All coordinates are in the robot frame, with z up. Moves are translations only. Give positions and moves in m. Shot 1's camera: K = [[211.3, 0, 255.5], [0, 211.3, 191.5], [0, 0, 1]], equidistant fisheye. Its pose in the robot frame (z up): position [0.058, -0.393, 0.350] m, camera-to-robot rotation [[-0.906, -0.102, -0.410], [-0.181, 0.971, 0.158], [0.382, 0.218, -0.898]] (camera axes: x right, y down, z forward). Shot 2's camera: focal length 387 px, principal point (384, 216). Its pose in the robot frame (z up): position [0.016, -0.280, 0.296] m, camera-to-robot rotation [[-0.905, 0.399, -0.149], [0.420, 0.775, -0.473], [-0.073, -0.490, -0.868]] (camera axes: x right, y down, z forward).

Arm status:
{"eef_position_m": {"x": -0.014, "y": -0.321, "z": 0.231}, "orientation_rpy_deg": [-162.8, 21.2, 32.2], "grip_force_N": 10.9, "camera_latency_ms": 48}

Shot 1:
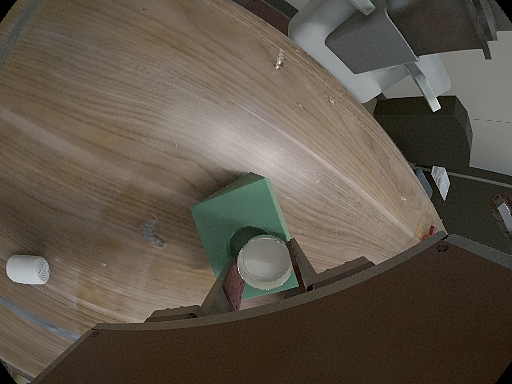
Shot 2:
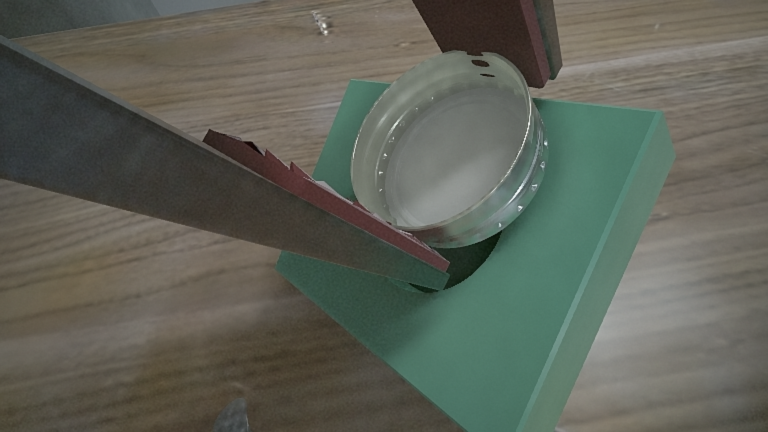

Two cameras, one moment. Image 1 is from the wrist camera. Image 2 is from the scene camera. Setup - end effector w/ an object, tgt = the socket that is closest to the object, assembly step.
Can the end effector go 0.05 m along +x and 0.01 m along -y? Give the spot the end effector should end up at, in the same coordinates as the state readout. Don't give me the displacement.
{"x": 0.036, "y": -0.331, "z": 0.231}
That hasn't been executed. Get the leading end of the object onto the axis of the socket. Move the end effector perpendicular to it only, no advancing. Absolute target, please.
{"x": -0.004, "y": -0.321, "z": 0.223}
